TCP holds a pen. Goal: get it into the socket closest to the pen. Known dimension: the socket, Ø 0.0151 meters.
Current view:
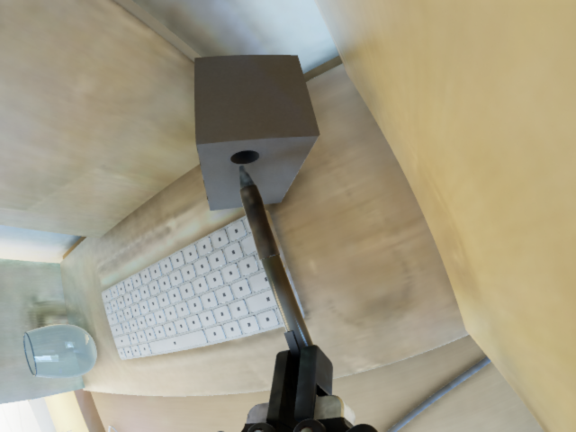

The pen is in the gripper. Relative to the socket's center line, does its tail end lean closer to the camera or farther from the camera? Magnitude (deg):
Farther, 0.7°
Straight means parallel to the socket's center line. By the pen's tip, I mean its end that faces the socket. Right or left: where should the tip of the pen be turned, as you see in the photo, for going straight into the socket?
right
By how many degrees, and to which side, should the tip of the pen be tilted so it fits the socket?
9.1° to the right
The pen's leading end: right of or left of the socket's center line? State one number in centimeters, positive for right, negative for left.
-0.3
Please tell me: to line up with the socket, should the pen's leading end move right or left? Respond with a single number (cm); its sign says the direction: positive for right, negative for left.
0.3
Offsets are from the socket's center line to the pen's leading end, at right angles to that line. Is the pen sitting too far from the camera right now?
Yes
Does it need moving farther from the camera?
No.
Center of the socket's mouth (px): (245, 157)
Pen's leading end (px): (241, 166)
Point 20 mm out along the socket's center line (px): (250, 193)
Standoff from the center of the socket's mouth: 0.2 cm
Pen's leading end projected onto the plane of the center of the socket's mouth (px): (240, 162)
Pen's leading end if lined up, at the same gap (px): (245, 161)
